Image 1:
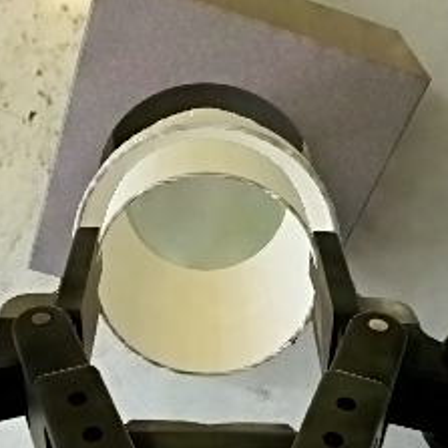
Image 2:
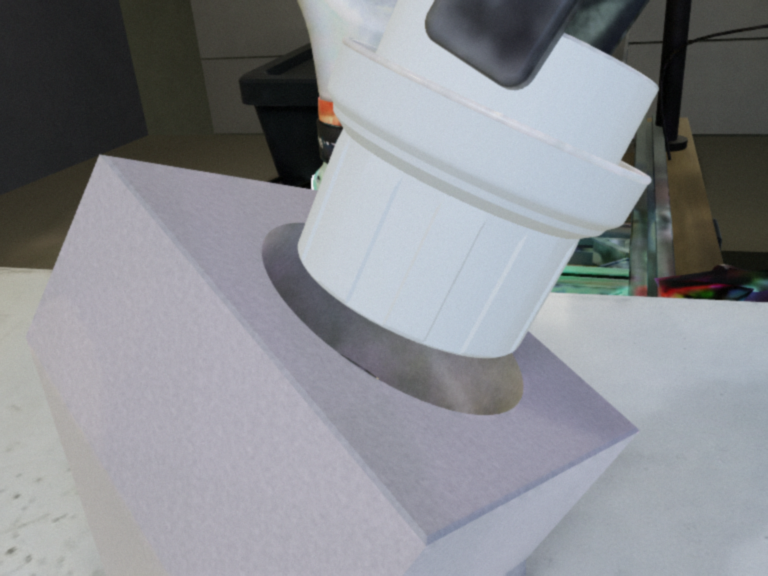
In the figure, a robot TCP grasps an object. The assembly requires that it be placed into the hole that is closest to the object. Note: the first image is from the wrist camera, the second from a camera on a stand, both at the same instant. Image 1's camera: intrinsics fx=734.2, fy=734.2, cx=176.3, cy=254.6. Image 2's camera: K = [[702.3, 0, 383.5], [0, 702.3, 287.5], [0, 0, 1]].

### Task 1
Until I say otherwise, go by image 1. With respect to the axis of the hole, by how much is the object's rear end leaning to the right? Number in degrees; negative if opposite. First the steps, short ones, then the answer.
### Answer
Leading end at [205, 193]
50 mm back along its center line: [205, 256]
If it were straight, that would be at [200, 277]
The difference has a component of 3.5 px to the right
At about 3.65 px/mm, that's 3.5 / 3.65 = 1.0 mm
Its rear end leans asin(1.0 / 50) = 1° that way, so its leading end points to the left
=> 1
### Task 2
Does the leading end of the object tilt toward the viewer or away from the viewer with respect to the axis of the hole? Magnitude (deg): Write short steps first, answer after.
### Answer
If it were straight, the object would be seen about 28° from end-on
It's seen about 20° from end-on
Its rear end leans 28 - 20 = 8° toward the viewer, so its leading end points away from the viewer
=> away, 8°
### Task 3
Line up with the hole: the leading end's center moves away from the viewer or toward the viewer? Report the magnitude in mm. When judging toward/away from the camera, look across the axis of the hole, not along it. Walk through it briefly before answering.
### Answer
Image 1: leading end at [205, 193], hole at [204, 187]
Image 2: leading end at [408, 293], hole at [397, 308]
Let g be the gap along the axis, d the offset away from image 1's camera, and s the offset to the right in image 1
s ≈ 0.3 mm
In image 1 it looks 2.1 mm out along the axis: 0.46 g + 0.89 d = 2.1
In image 2 it looks 4.5 mm out along the axis: 0.92 g - 0.08 d + 0.37 s = 4.5
Solving: g = 4.8 mm, d = -0.1 mm
=> away, 0.1 mm
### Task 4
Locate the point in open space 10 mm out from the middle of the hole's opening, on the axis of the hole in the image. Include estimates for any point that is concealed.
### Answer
[204, 200]
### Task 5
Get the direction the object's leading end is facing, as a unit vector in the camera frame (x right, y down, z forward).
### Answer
[0.04, -0.42, 0.91]
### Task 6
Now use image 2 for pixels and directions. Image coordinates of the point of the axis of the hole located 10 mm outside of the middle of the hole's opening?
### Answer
[418, 276]
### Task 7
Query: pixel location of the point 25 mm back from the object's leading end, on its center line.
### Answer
[452, 200]
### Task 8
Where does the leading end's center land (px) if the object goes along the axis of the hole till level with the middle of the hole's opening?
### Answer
[398, 308]
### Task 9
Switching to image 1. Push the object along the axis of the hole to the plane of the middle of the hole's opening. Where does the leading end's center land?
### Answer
[205, 186]
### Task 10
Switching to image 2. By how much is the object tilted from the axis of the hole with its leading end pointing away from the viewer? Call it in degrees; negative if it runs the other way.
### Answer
-3
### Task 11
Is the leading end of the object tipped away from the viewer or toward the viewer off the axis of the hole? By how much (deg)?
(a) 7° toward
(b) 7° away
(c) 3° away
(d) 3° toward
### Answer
d
